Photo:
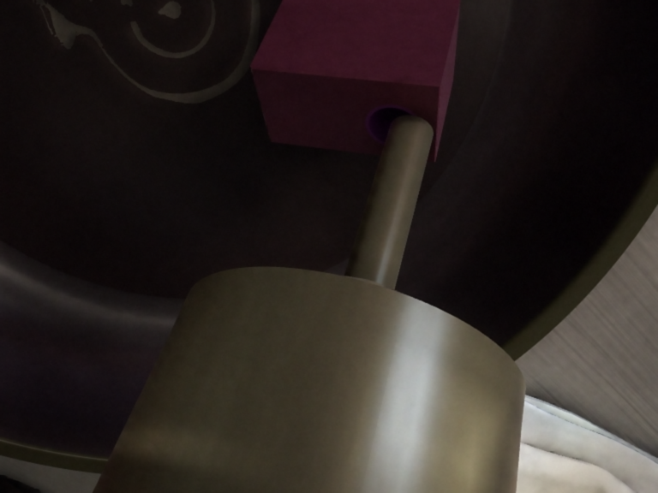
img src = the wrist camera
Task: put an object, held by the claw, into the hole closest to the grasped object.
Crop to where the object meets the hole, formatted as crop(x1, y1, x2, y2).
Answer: crop(310, 80, 480, 250)
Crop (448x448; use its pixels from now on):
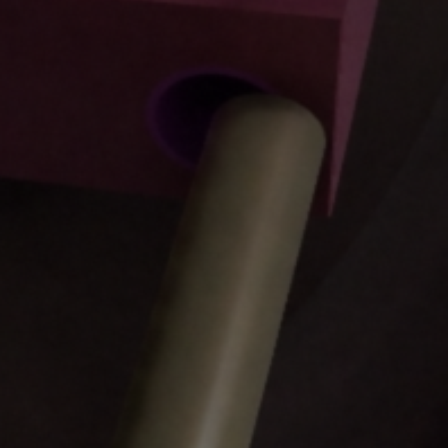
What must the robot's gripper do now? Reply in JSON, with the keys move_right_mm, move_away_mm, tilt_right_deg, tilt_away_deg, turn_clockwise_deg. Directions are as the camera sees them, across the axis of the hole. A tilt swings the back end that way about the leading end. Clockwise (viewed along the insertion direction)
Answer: {"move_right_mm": -4.1, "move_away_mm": 0.4, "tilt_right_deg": 1, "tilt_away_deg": -1, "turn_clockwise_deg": 0}
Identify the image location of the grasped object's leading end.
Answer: (267, 136)
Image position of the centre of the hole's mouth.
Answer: (221, 124)
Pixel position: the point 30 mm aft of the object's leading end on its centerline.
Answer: (188, 418)
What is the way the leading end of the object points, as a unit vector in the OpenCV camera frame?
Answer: [0.27, -0.82, 0.50]
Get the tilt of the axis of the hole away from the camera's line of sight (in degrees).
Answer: 46 degrees
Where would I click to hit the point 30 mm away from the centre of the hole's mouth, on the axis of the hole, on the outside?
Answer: (142, 403)
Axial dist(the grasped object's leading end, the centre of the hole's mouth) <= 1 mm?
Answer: yes
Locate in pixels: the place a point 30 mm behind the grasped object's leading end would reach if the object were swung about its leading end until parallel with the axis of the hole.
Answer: (194, 417)
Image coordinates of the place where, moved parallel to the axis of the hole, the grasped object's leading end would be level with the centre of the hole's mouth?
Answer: (268, 133)
